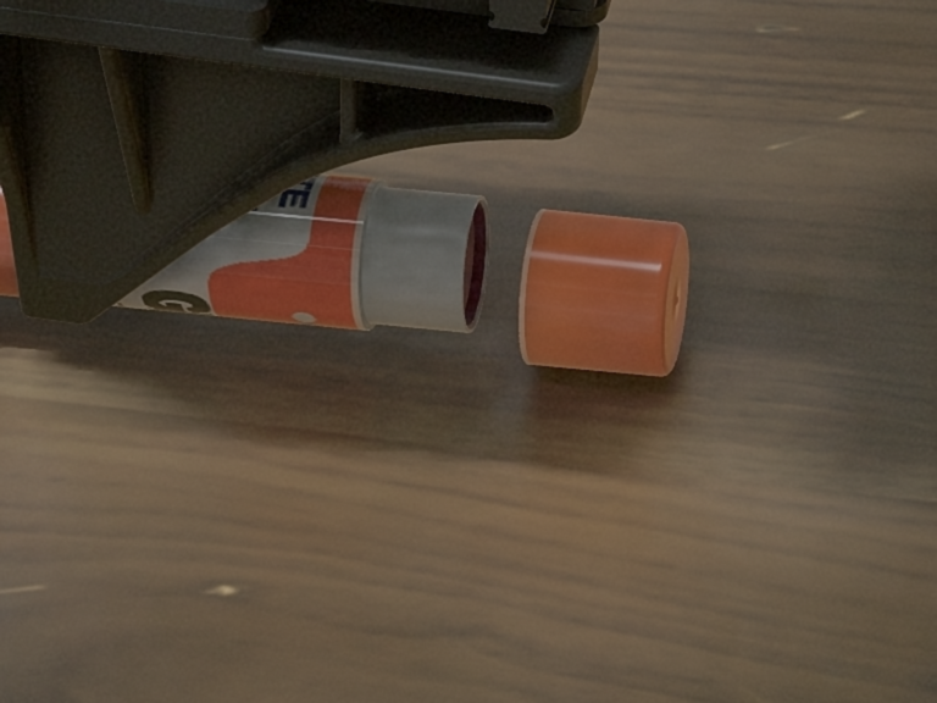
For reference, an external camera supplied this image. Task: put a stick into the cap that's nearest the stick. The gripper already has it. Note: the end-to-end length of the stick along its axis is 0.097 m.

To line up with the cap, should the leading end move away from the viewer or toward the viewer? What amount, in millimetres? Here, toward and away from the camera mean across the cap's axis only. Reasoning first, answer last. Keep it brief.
Leading end at (476, 264), cap at (534, 286)
Gap along the axis ≈ 9.9 mm
Pushed straight in, it lands at (532, 269)
Its miss has a component of 4.1 px toward the viewer
Scale that way ≈ 1.07 px/mm
Offset = 4.1 / 1.07 = 3.8 mm
Answer: away, 3.8 mm
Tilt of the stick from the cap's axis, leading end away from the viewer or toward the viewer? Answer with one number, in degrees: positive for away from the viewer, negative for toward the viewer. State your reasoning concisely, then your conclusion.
Leading end at (476, 264)
30 mm back along its center line: (309, 249)
If it were straight, that would be at (310, 248)
The difference has a component of 1.0 px toward the viewer
At about 1.41 px/mm, that's 1.0 / 1.41 = 0.7 mm
Its rear end leans asin(0.7 / 30) = 1° that way, so its leading end points away from the viewer
Answer: +1
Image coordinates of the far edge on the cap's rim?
(547, 287)
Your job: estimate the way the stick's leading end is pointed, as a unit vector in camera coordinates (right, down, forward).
[0.98, 0.10, -0.18]
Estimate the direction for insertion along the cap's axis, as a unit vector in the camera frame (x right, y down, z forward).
[0.97, 0.10, -0.20]
